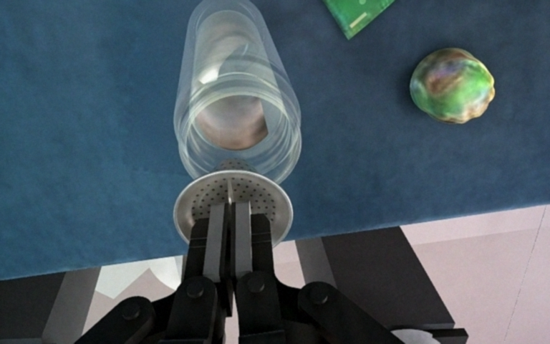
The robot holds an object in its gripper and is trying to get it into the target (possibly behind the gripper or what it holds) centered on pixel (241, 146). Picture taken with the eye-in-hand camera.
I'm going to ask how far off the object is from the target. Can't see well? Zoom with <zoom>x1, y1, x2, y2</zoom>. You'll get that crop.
<zoom>150, 40, 360, 250</zoom>
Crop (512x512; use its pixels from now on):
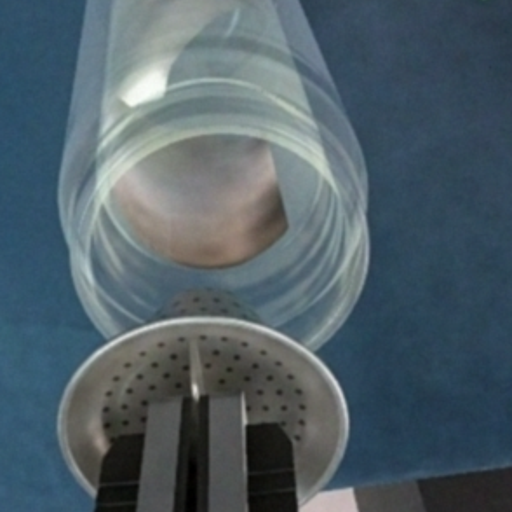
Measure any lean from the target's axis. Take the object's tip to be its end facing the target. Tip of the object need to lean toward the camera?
No
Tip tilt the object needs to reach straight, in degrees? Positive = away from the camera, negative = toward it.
+5°
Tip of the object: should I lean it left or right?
Left.
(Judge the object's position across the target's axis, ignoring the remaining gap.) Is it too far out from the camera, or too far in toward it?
Too far out from the camera, 8 mm.
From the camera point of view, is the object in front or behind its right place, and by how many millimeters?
Behind, 8 mm
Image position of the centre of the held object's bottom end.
(206, 333)
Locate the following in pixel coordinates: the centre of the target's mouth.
(222, 259)
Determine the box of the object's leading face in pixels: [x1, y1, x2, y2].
[147, 284, 265, 379]
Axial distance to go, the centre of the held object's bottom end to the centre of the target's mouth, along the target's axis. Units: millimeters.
12 mm
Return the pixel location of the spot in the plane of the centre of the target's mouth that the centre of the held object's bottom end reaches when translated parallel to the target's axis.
(203, 301)
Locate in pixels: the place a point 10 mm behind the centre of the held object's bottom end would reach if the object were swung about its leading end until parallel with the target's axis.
(209, 363)
